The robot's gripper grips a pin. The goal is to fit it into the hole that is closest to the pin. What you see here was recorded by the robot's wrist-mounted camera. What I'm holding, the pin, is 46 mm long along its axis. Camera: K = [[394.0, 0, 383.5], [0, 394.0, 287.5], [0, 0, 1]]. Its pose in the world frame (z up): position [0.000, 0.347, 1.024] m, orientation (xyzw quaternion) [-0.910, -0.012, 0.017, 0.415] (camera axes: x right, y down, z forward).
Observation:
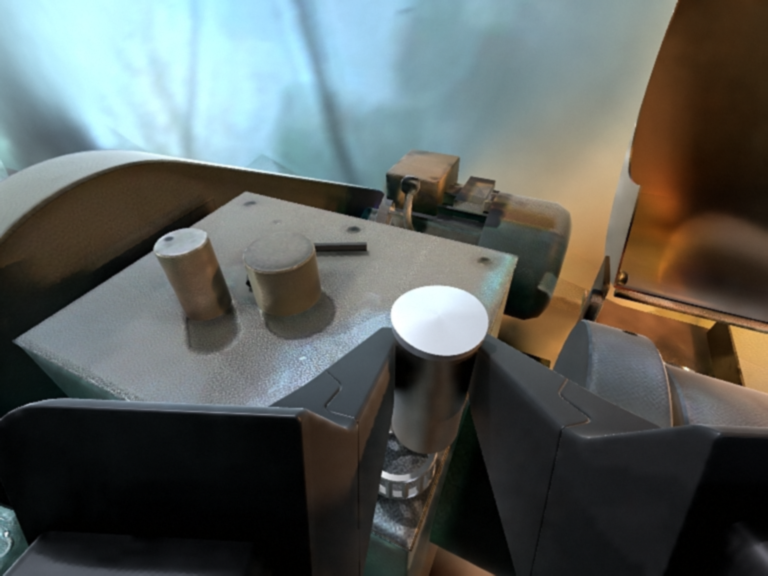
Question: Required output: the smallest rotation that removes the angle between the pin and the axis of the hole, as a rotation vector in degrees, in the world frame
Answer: [-1, -1, 0]
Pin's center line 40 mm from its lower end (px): (436, 332)
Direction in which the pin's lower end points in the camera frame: [0.00, 0.75, 0.66]
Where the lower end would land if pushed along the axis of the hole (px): (423, 441)
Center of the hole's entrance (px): (398, 442)

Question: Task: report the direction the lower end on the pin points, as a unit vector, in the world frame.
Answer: [-0.02, 0.01, -1.00]

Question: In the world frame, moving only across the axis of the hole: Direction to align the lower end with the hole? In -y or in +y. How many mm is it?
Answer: -y, 0.5 mm

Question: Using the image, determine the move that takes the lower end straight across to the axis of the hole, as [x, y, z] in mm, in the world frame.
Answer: [-7.7, -0.5, 0.0]

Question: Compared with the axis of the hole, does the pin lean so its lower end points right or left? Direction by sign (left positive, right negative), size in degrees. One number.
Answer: 1
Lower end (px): (424, 422)

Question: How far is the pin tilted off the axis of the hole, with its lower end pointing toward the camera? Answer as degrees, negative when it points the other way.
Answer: -1

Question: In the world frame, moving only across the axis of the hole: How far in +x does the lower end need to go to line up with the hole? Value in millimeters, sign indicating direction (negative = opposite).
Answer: -7.7

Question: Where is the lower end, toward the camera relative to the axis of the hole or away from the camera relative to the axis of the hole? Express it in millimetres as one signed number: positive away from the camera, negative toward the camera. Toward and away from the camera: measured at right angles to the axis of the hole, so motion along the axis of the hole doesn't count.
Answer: 1.0

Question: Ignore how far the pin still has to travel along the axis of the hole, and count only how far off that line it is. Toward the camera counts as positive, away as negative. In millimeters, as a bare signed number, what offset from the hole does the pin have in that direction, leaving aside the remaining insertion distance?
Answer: -1.0
